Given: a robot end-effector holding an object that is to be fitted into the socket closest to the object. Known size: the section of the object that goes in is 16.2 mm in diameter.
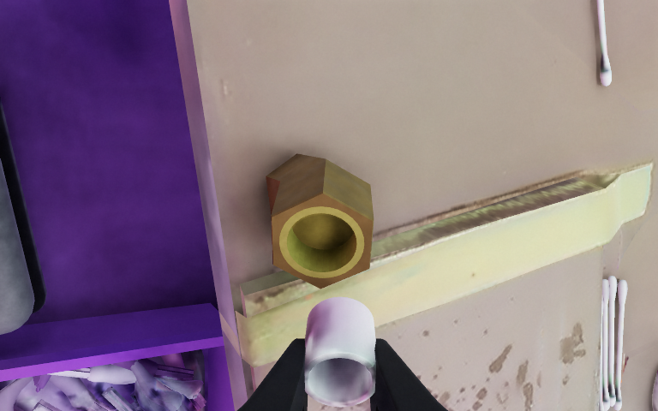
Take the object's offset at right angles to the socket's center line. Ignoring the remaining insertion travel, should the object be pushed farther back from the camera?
No.
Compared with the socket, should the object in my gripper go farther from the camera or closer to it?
It should go closer to the camera.
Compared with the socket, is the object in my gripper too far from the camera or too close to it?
It's too far from the camera.
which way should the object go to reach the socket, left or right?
left
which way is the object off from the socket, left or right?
right
